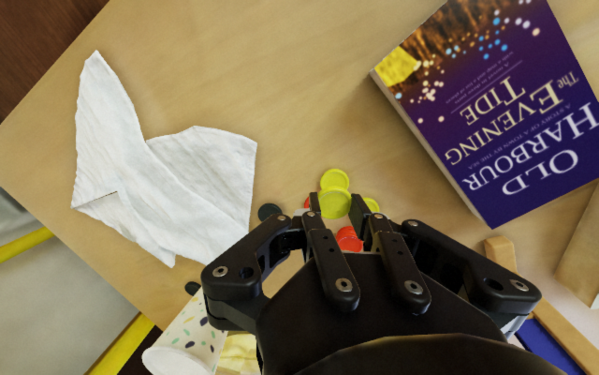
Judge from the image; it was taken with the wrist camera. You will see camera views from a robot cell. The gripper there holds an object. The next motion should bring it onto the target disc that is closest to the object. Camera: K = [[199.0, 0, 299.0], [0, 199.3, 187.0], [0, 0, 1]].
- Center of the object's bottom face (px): (332, 201)
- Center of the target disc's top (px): (334, 183)
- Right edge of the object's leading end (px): (351, 200)
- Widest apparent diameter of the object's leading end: 37 px
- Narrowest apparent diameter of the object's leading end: 30 px
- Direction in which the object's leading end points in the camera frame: [0.02, -0.51, 0.86]
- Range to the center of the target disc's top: 22.3 cm

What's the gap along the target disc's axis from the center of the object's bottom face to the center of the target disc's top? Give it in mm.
Can't tell exactly from this far: about 32 to 55 mm. A closer look would settle it.
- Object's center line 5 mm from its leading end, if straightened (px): (332, 204)
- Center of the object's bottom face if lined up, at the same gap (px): (335, 207)
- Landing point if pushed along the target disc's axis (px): (332, 178)

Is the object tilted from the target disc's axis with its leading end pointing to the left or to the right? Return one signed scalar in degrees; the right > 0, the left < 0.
-6

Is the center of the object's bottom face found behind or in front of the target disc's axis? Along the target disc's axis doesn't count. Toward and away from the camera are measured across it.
In front

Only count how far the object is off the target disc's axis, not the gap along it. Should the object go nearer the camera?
No
